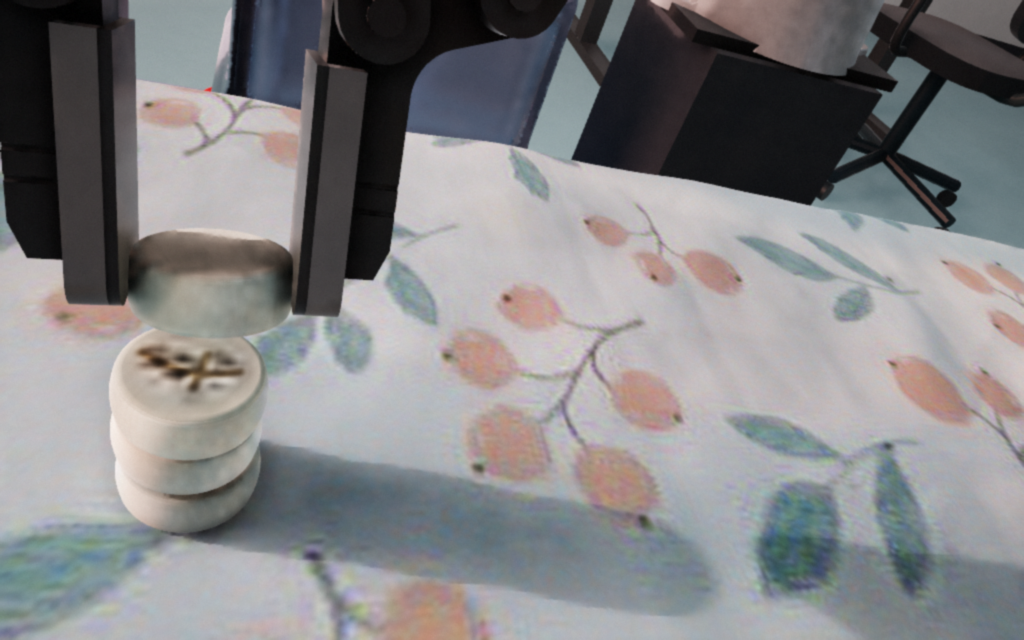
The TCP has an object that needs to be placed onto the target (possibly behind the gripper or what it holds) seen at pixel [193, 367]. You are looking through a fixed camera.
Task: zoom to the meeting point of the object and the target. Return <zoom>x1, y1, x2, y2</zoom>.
<zoom>50, 210, 340, 500</zoom>
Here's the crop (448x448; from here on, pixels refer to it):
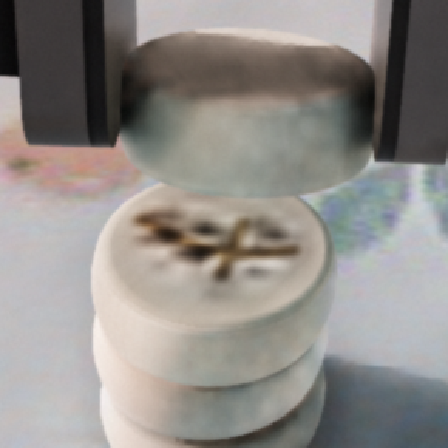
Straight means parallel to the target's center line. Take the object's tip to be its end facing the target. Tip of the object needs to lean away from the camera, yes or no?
Yes
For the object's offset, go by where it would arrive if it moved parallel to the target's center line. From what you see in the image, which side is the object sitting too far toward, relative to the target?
The right
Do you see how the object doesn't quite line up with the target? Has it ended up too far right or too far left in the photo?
It's ended up too far right.
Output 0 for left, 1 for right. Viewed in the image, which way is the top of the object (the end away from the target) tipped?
0
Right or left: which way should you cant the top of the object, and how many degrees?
Right, 2 degrees
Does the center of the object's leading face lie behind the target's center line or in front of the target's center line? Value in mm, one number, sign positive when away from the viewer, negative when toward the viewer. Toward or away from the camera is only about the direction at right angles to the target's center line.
2.1
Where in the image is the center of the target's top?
(221, 243)
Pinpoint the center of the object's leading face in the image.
(251, 154)
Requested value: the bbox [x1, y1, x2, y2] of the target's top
[96, 169, 336, 329]
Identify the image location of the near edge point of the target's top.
(213, 330)
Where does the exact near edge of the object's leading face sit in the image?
(247, 204)
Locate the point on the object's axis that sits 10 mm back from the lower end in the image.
(254, 62)
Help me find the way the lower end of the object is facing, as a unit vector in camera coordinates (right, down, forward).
[-0.17, 0.91, 0.37]
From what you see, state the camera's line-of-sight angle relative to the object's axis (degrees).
67 deg
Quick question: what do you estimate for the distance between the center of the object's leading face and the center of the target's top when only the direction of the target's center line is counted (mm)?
11.4 mm
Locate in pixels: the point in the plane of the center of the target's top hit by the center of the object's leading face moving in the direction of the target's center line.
(245, 231)
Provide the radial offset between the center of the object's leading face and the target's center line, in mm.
3.1 mm
